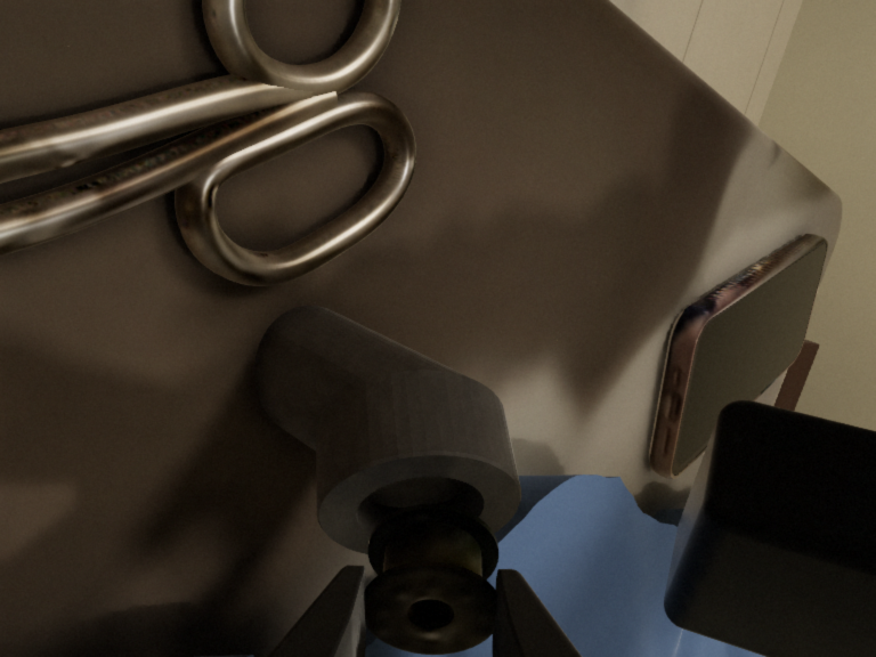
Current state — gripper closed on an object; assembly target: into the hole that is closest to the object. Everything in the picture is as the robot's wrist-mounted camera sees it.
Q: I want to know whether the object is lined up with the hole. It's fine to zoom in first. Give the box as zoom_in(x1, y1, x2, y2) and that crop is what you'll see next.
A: zoom_in(310, 317, 650, 657)
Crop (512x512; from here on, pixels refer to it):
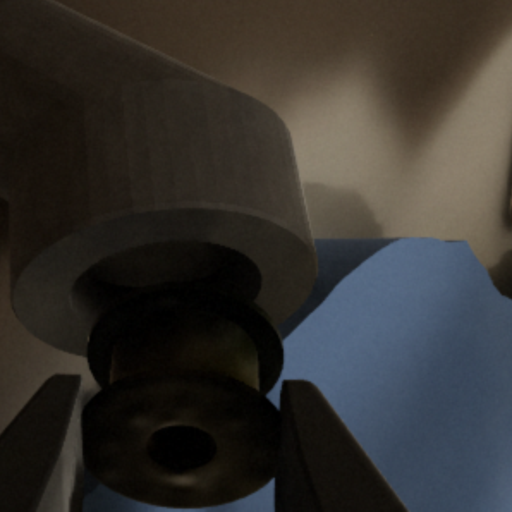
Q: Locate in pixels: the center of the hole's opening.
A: (166, 292)
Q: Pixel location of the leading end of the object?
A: (185, 350)
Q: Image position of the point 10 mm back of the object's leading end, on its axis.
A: (182, 432)
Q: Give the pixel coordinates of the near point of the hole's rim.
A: (160, 242)
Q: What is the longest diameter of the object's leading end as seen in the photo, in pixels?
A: 196
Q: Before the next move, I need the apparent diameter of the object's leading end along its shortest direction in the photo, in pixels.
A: 132
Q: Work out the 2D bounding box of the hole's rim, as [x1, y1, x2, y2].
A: [69, 241, 261, 338]
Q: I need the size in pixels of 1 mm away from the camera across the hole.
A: 4.3
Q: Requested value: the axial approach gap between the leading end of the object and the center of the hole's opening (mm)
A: 11.1
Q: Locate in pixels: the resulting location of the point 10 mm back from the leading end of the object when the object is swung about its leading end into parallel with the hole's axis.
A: (196, 445)
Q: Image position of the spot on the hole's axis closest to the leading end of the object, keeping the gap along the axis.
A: (176, 383)
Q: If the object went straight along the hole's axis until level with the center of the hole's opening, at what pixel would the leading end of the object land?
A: (174, 257)
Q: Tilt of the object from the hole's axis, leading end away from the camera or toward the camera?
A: Away
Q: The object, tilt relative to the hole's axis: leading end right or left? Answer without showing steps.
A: Right
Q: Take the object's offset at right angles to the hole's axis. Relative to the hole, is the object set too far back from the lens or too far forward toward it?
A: Too far forward toward the lens, 7.5 mm.
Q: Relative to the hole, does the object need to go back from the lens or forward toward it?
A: Back from the lens, 7.5 mm.
